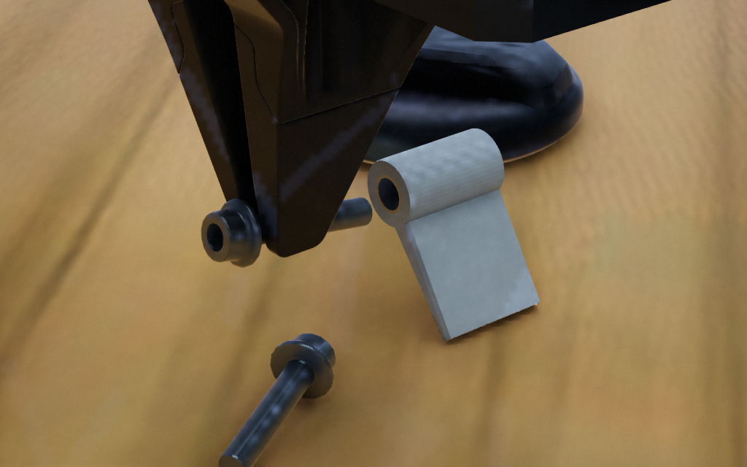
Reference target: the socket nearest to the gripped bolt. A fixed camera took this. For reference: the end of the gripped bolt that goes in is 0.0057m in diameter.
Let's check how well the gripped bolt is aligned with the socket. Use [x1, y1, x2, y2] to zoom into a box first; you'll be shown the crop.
[310, 140, 440, 270]
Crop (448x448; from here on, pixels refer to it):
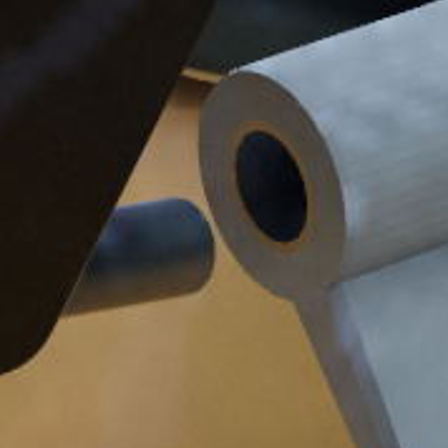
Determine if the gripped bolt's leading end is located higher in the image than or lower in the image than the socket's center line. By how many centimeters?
0.2 cm lower
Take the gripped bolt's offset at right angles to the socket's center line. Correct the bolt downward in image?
No
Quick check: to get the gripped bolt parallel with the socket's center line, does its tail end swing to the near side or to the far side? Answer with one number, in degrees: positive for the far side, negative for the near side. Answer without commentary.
6
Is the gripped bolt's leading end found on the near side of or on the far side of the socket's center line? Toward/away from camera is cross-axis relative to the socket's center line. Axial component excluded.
Near side
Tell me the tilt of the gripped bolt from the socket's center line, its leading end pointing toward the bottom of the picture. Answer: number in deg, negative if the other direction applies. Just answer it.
7
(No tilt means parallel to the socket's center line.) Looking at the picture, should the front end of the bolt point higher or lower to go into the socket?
higher
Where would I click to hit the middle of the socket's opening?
(271, 186)
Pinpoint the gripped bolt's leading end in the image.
(187, 245)
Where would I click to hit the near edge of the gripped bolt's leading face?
(217, 235)
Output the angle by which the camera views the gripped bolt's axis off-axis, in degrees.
51
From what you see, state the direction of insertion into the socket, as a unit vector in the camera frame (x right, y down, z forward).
[0.79, -0.29, 0.54]
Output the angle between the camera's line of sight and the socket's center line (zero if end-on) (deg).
56
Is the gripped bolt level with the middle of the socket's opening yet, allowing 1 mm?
No
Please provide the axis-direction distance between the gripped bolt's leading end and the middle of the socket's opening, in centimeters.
0.8
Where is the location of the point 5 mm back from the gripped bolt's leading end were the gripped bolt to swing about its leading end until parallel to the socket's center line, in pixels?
(118, 269)
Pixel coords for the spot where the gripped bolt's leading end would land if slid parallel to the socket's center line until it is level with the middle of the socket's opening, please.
(296, 206)
